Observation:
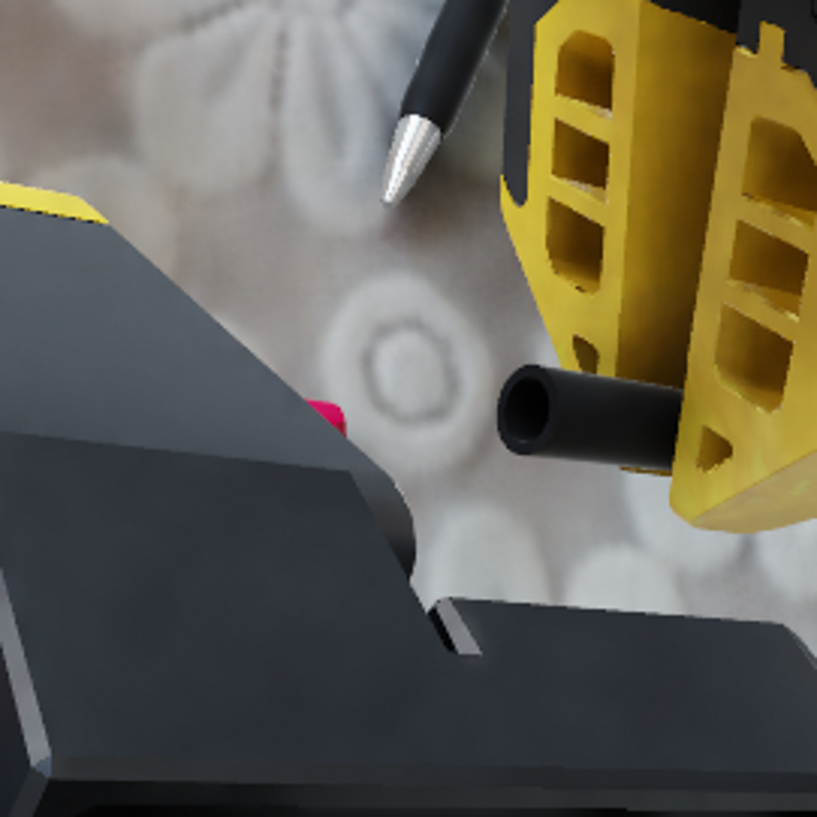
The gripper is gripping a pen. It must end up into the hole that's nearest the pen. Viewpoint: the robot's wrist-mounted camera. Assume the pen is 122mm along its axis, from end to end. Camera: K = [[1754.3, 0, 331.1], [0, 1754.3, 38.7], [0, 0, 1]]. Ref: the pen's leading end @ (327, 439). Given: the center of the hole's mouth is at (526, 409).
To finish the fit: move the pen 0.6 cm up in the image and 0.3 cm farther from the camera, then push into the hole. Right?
No. Swing the pen's rear end 6° closer to the camera, pivoting on its leading end. Then make that move, and guide it straight in.
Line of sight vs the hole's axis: 47°
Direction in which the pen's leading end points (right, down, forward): [0.85, 0.21, 0.48]
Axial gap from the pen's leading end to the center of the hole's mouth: 3.0 cm
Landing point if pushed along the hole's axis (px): (541, 464)
